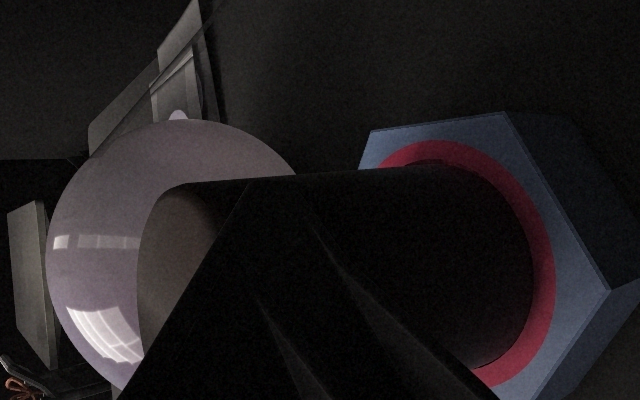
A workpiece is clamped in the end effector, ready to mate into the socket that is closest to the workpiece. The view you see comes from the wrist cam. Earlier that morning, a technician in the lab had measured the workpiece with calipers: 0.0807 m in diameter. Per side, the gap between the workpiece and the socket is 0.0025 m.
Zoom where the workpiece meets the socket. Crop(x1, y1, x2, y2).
crop(250, 10, 640, 400)
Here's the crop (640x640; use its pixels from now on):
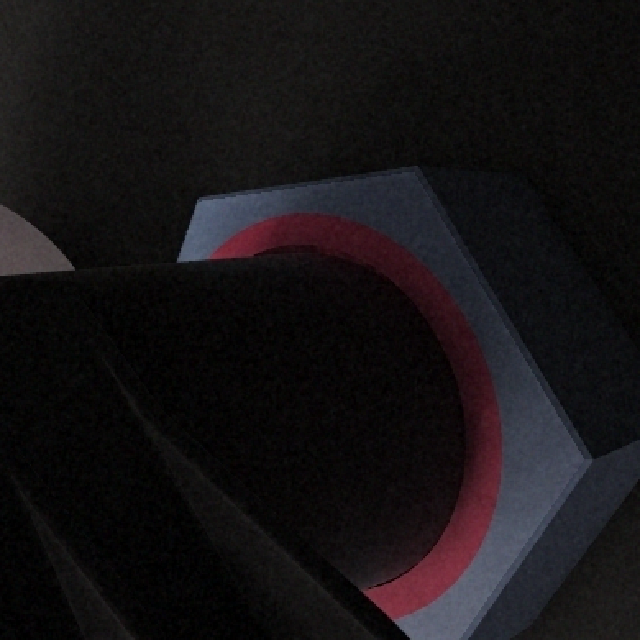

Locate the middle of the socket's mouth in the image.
[299, 416]

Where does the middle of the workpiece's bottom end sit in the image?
[307, 417]

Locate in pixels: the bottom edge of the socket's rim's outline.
[346, 591]

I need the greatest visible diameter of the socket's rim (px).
354 px

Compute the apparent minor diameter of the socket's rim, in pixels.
273 px

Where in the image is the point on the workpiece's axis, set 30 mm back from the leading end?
[222, 436]

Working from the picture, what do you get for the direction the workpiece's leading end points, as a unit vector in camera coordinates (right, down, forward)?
[0.78, -0.05, 0.62]

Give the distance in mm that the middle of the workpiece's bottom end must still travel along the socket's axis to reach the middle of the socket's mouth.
1.7 mm

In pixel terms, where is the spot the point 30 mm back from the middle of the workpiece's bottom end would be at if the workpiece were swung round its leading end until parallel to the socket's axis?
[221, 438]

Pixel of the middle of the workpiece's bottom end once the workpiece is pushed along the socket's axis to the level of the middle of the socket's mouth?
[311, 416]

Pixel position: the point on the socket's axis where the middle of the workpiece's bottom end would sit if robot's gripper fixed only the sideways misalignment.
[294, 417]

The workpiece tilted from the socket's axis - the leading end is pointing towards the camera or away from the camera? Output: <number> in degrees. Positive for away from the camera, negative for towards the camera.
+1.2

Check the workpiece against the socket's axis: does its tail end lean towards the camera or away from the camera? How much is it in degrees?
Towards, 1.2°

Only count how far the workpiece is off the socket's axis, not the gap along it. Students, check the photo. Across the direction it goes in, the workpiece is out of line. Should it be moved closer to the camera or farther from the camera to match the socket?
Farther

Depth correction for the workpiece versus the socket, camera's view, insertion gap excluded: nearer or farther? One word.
farther

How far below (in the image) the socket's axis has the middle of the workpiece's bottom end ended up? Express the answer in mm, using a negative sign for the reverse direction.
+0.8
